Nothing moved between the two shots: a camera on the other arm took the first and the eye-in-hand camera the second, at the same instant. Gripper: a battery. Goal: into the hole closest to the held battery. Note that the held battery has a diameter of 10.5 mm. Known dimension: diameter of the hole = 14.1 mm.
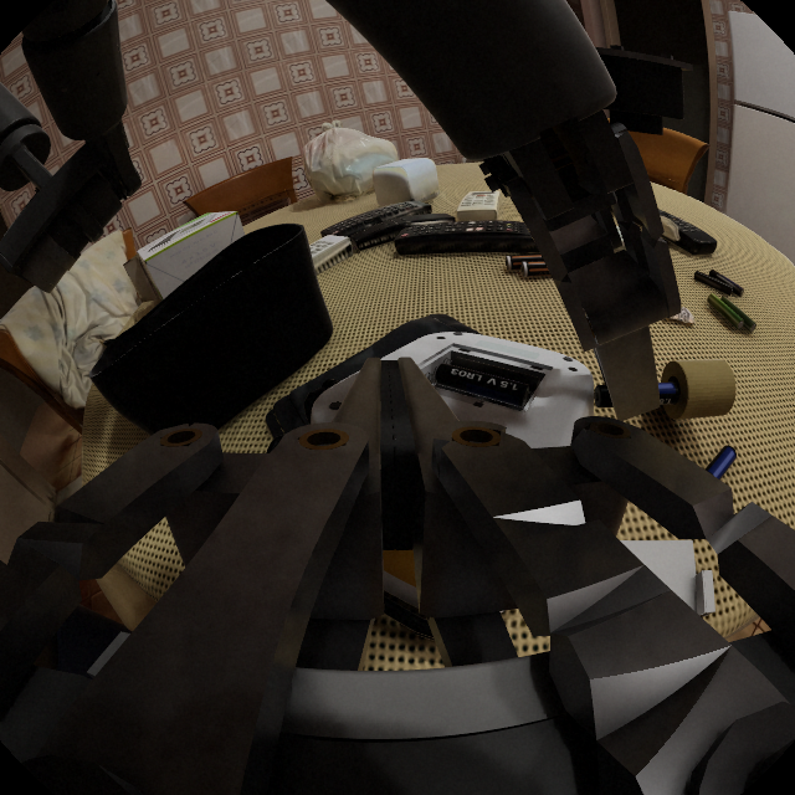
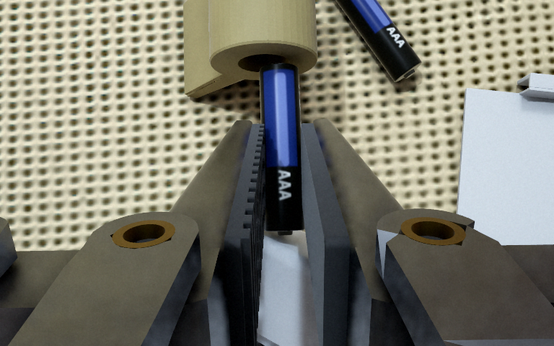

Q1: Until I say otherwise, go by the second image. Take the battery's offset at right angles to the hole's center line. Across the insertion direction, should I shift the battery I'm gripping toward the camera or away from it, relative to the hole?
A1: I should shift it away from the camera.

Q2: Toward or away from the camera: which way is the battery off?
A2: Toward the camera

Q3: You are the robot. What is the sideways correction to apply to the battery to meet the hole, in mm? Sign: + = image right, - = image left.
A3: -4.0 mm

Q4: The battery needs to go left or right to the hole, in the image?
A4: Left
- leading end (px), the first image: [674, 393]
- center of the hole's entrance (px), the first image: [673, 390]
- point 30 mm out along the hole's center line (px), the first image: [622, 392]
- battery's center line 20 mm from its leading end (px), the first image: [640, 394]
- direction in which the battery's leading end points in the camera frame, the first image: [0.98, -0.04, -0.21]
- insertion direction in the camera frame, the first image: [0.98, -0.05, -0.22]
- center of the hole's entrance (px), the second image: [263, 63]
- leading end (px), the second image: [278, 68]
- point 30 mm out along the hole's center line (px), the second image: [267, 173]
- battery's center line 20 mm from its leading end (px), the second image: [281, 141]
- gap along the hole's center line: 2.1 mm
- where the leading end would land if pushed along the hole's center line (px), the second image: [278, 60]
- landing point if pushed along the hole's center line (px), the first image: [677, 392]
